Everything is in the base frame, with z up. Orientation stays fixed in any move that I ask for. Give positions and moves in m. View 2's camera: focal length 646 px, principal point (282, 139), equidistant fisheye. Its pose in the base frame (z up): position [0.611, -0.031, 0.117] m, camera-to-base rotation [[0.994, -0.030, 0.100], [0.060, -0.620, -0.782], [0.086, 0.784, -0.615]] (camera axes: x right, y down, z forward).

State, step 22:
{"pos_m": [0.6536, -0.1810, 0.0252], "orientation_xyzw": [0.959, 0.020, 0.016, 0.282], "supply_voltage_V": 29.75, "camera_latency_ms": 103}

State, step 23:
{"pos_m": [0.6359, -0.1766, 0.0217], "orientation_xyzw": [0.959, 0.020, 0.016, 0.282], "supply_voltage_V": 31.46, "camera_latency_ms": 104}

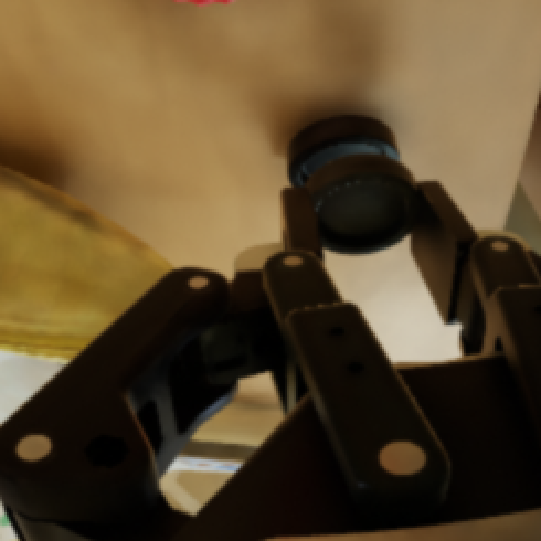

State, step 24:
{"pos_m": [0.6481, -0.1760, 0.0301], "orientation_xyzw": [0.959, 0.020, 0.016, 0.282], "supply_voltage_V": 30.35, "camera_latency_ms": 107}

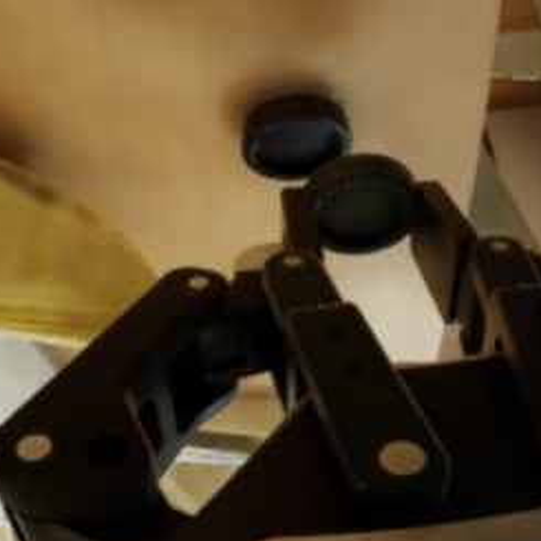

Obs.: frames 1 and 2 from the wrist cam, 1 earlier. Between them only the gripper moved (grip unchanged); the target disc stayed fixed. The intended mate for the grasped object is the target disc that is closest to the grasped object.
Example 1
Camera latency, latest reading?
107 ms
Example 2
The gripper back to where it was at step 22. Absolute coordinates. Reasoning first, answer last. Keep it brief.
Now at [0.6481, -0.1760, 0.0301]
Move by [0.0055, -0.0050, -0.0049]
x: 0.6481 + 0.0055 = 0.6536
y: -0.1760 - 0.0050 = -0.1810
z: 0.0301 - 0.0049 = 0.0252
Final answer: [0.6536, -0.1810, 0.0252]
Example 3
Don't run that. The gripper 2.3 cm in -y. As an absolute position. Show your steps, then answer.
Now at [0.6481, -0.1760, 0.0301]
Move by [0.0000, -0.0230, 0.0000]
x: 0.6481 + 0.0000 = 0.6481
y: -0.1760 - 0.0230 = -0.1990
z: 0.0301 + 0.0000 = 0.0301
Final answer: [0.6481, -0.1990, 0.0301]
